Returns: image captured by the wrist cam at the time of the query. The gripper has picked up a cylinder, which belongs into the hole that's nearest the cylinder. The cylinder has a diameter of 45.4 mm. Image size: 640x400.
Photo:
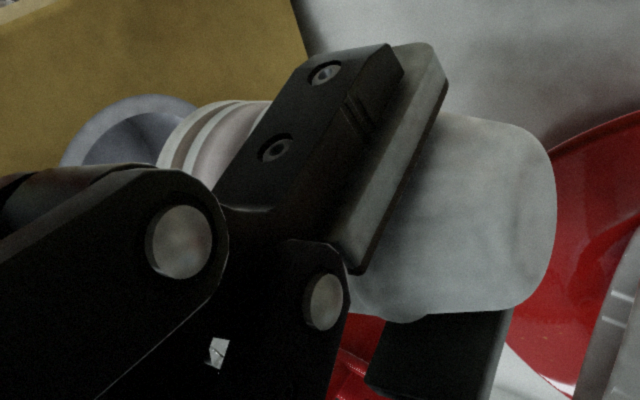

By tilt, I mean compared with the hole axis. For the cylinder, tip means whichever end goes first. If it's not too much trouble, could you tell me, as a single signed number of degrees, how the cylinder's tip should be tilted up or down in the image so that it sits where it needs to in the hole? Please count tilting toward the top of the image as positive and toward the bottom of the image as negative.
+5.9°
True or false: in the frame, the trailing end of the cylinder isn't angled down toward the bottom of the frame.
True
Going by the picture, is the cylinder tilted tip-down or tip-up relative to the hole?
tip-down
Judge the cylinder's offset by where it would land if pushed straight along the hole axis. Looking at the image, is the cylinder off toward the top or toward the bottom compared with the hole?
It's off toward the top of the image.
